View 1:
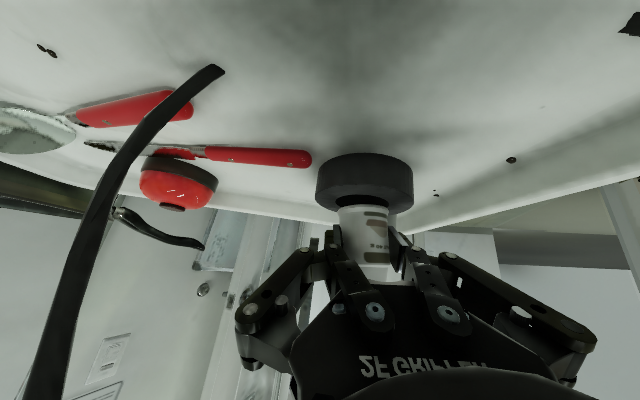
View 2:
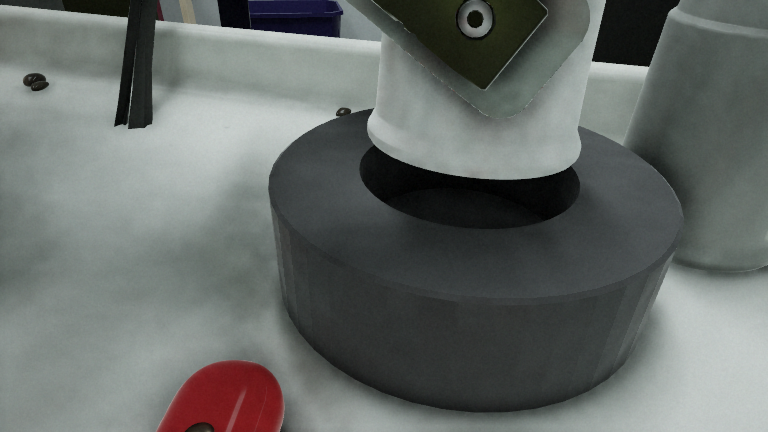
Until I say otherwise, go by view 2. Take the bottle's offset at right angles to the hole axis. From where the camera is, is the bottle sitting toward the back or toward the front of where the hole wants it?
back
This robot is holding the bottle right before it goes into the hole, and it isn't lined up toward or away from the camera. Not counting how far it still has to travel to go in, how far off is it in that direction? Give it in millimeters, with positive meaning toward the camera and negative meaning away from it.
-1 mm
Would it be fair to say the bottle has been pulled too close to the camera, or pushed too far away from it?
pushed
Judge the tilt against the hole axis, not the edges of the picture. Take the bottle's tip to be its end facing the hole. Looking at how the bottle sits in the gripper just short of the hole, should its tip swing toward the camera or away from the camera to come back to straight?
Its tip should swing 6° away from the camera.
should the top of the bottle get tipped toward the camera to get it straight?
yes
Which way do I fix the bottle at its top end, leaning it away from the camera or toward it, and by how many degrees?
Toward the camera, 6°
